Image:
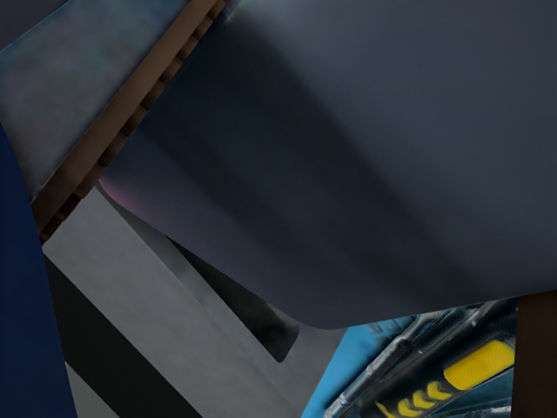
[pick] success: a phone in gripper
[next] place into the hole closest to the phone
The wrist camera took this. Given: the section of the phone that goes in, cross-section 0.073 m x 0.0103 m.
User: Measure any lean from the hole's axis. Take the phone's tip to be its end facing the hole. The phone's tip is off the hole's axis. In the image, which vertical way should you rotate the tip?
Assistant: Up
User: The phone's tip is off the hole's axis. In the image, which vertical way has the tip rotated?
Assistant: Down
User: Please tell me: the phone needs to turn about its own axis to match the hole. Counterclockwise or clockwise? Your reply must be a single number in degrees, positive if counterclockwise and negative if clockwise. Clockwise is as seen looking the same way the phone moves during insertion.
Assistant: -12.1
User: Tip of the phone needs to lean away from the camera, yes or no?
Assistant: No
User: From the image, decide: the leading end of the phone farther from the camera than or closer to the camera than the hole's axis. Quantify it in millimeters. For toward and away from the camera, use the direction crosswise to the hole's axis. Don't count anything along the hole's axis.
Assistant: closer, 3 mm
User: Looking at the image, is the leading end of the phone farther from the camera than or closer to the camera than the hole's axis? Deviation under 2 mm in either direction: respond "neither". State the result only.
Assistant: closer
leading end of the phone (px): (216, 249)
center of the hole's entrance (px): (208, 249)
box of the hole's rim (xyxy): [95, 125, 303, 365]
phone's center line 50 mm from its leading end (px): (318, 196)
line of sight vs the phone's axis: 26.7°
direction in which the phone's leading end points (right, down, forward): [-0.48, 0.27, 0.83]
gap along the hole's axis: 7 mm
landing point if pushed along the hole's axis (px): (201, 255)
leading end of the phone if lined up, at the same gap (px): (223, 244)
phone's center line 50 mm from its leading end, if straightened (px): (357, 198)
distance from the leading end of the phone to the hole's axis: 3 mm
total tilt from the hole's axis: 11.9°
